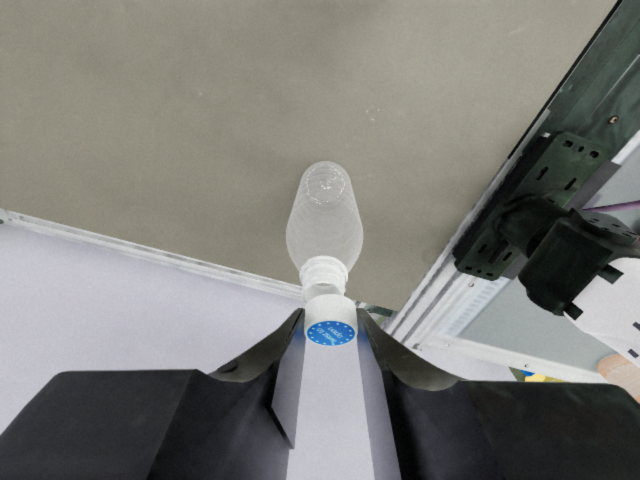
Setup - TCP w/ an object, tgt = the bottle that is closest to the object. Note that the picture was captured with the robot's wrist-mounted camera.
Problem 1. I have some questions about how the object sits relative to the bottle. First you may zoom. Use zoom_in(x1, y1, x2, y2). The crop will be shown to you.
zoom_in(280, 260, 390, 370)
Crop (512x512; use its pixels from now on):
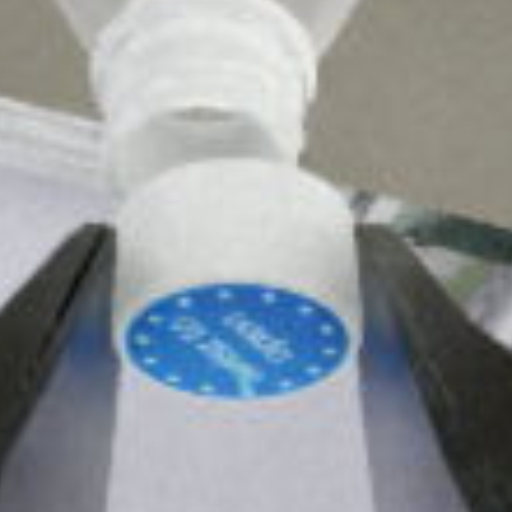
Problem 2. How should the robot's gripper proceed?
Swing the object's rear end 9° nearer to the camera, pivoting on its leading end. Move the object 4.5 mm to the left and 5.3 mm nearer to the camera. Then guide it straight on.
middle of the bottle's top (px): [200, 174]
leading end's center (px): [235, 231]
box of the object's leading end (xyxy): [116, 157, 355, 296]
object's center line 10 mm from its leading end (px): [236, 302]
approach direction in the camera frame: [0.03, -0.52, 0.85]
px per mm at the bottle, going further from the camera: 5.7
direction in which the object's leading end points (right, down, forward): [0.02, -0.65, 0.76]
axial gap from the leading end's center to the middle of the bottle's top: 4.7 mm
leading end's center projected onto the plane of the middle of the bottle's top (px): [235, 204]
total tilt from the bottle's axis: 9°
